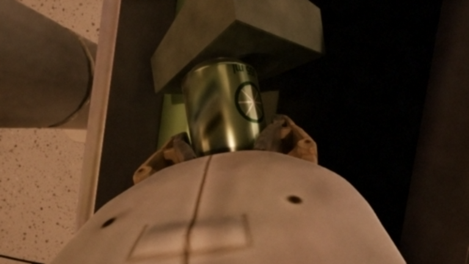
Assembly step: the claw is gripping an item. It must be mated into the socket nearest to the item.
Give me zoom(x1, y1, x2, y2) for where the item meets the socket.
zoom(60, 0, 300, 240)
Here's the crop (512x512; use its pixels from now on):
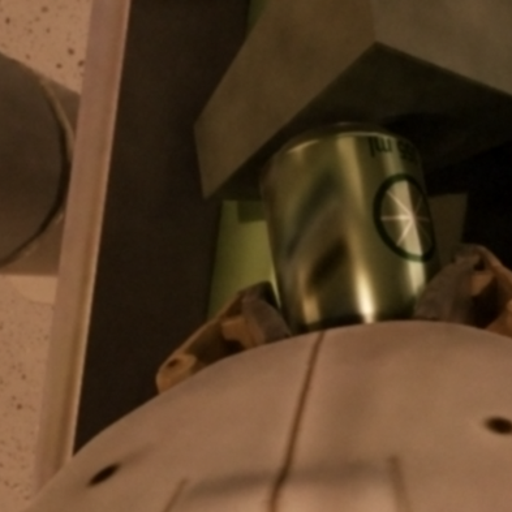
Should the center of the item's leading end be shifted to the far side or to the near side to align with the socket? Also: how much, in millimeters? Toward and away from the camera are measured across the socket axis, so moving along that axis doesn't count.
far side, 18.1 mm
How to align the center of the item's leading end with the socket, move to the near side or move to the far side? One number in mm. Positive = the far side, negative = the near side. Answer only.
18.1
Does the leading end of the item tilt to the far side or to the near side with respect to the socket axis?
far side
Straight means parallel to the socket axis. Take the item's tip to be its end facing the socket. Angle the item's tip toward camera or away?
toward
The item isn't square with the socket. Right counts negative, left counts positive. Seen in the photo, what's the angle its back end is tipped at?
-2.8°
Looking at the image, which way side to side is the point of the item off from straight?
Left
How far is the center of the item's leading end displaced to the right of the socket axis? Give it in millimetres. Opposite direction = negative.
-24.7
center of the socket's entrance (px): (393, 147)
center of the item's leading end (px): (337, 152)
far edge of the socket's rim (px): (391, 168)
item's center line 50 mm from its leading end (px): (358, 270)
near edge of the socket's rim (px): (395, 115)
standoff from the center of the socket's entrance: 4.8 mm
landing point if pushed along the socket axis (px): (335, 141)
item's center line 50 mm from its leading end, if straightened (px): (353, 272)
